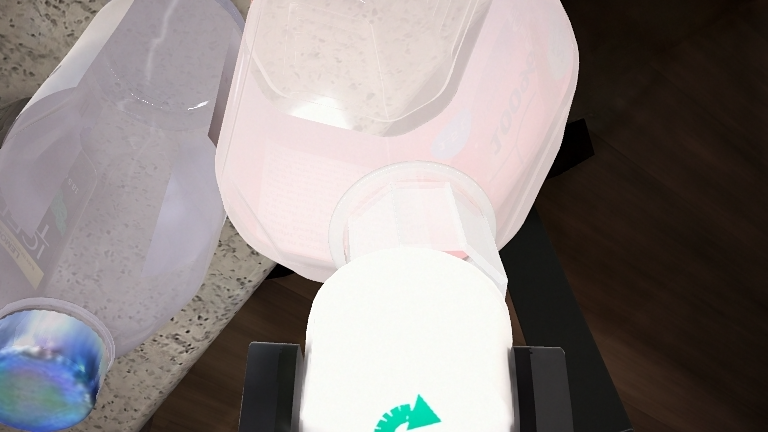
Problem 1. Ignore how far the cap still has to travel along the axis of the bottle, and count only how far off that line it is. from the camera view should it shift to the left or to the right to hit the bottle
to the right

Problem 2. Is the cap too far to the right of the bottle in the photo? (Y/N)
N

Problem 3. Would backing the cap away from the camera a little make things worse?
No

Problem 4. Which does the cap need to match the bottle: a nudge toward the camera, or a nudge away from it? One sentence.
It needs a nudge away from the camera.

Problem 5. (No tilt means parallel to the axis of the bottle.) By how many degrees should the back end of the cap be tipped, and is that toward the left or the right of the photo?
6°, toward the right.
